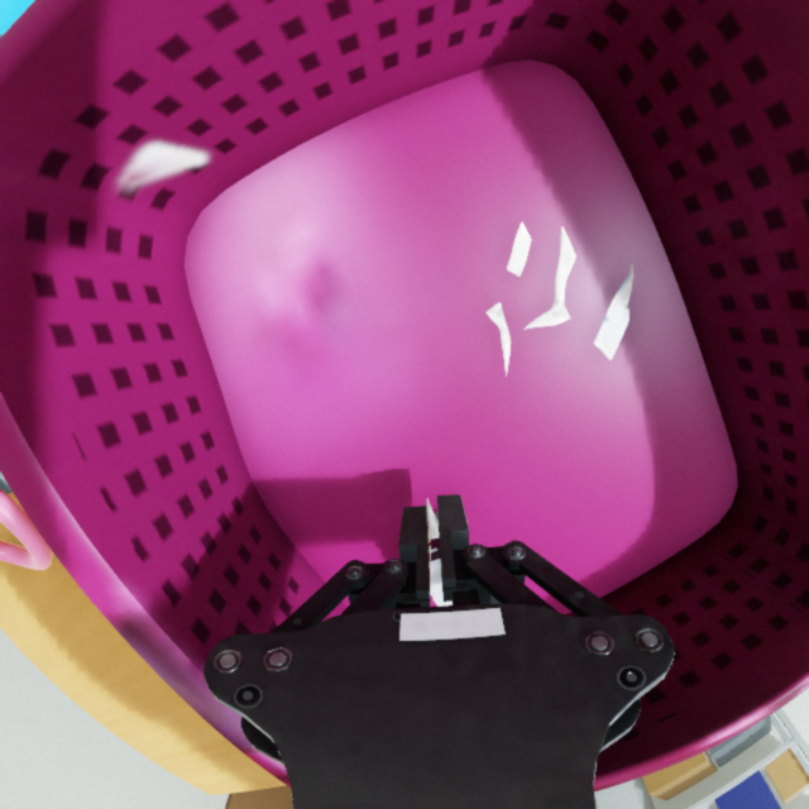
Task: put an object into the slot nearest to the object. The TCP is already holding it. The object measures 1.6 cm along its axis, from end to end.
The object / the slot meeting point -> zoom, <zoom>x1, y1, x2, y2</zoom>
<zoom>370, 450, 500, 580</zoom>
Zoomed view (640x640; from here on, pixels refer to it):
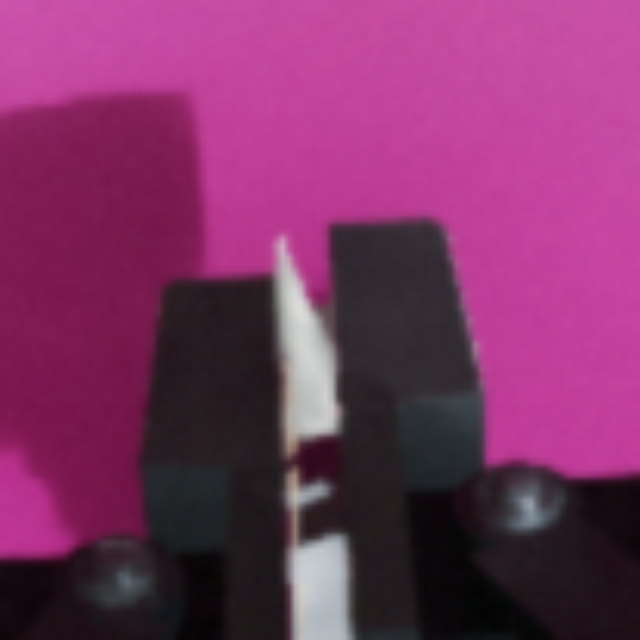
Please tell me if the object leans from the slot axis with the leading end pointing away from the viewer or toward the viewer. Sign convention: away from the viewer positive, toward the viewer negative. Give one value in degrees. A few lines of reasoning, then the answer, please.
If it were straight, the object would be seen about 59° from end-on
It's seen about 52° from end-on
Its back end leans 59 - 52 = 7° toward the viewer, so its leading end points away from the viewer
Answer: 7
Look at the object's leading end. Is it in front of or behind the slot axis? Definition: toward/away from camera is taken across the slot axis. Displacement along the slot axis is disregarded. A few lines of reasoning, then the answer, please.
Leading end at [314, 436], slot at [299, 497]
Gap along the axis ≈ 5.1 mm
Pushed straight in, it lands at [344, 494]
Its miss has a component of 16.9 px toward the viewer
Scale that way ≈ 7.99 px/mm
Offset = 16.9 / 7.99 = 2.1 mm
Answer: In front
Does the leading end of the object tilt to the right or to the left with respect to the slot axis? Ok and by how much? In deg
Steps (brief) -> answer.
Leading end at [314, 436]
10 mm back along its center line: [293, 312]
If it were straight, that would be at [254, 316]
The difference has a component of 36.4 px to the right
At about 15.89 px/mm, that's 36.4 / 15.89 = 2.3 mm
Its back end leans asin(2.3 / 10) = 13° that way, so its leading end points to the left
Answer: 13 degrees left
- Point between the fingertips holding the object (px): [306, 308]
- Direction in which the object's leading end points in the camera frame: [0.17, 0.93, 0.32]
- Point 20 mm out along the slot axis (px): [178, 261]
